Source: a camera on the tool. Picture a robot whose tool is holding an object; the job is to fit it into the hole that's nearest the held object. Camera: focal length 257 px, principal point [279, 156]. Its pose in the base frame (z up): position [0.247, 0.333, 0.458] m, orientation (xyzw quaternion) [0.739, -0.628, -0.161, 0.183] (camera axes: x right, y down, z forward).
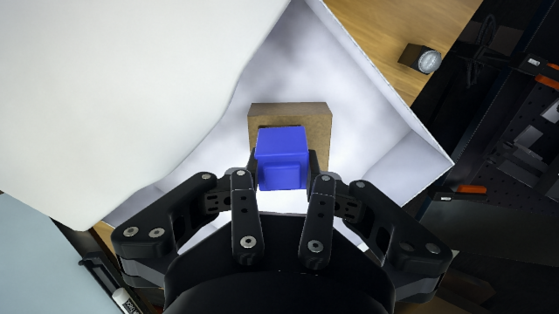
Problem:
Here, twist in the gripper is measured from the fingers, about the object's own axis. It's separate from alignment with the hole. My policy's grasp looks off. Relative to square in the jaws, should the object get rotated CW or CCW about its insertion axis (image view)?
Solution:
CW
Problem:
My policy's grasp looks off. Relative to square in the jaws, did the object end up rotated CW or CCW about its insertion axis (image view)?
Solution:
CCW
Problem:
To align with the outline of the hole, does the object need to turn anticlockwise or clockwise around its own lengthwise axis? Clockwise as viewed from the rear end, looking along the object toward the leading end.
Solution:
clockwise
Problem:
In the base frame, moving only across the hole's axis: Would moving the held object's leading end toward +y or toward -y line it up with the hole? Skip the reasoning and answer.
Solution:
+y
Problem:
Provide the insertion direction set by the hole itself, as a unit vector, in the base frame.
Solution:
[0.00, 0.00, -1.00]
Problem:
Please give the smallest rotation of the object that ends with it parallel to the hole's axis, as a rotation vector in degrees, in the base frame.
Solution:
[-1, 6, 0]
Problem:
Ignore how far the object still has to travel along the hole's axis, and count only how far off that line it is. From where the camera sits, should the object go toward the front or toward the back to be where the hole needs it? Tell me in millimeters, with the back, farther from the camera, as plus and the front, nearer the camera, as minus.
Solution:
+4.5 mm
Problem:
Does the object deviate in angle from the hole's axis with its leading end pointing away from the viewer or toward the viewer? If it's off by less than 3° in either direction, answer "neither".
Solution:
toward
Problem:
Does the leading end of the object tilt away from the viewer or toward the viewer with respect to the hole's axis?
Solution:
toward
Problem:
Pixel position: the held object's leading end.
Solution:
[282, 144]
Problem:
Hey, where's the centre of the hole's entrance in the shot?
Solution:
[280, 142]
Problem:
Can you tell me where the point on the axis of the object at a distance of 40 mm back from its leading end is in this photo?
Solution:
[282, 174]
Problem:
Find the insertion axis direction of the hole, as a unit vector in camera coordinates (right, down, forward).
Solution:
[0.01, -0.47, 0.88]
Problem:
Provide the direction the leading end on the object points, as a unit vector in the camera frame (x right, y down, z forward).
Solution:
[0.01, -0.56, 0.83]
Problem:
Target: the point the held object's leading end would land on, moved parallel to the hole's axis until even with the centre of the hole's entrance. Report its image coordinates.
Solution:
[282, 137]
